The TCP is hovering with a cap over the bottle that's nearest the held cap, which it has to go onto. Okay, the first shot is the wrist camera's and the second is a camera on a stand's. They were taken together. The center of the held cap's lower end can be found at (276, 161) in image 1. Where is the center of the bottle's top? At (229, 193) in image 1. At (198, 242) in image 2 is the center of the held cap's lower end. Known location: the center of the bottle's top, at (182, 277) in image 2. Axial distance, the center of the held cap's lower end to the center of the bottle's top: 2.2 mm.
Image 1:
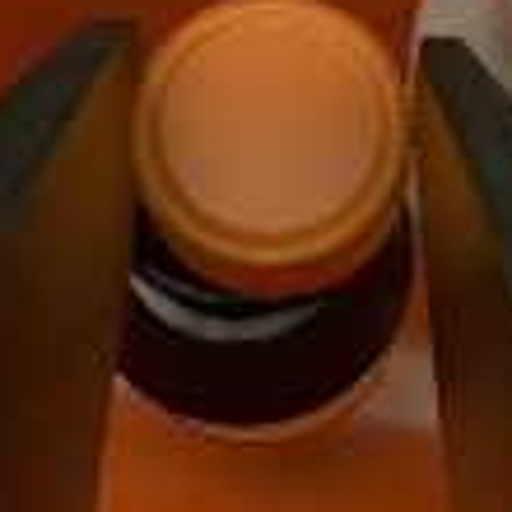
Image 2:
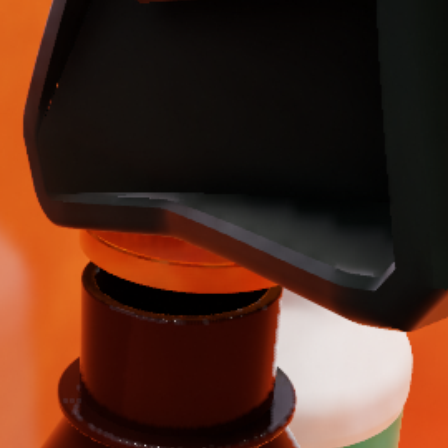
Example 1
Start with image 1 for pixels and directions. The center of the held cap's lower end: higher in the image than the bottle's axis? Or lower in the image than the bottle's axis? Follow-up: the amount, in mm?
Higher, 3.0 mm
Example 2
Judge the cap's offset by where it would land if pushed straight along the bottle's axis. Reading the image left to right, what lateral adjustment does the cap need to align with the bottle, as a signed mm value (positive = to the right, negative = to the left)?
-5.2 mm
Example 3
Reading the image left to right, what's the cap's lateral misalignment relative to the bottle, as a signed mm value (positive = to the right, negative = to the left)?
+5.2 mm
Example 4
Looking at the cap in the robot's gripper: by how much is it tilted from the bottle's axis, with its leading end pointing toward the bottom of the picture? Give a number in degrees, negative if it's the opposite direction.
-1
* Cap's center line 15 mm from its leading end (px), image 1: (270, 128)
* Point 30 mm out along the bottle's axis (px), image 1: (208, 121)
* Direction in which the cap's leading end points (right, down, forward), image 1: [-0.01, 0.32, 0.95]
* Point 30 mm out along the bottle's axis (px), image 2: (194, 23)
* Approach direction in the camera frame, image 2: [-0.02, 0.89, 0.47]
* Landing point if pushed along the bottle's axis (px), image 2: (198, 258)
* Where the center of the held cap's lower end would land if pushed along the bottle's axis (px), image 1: (276, 166)
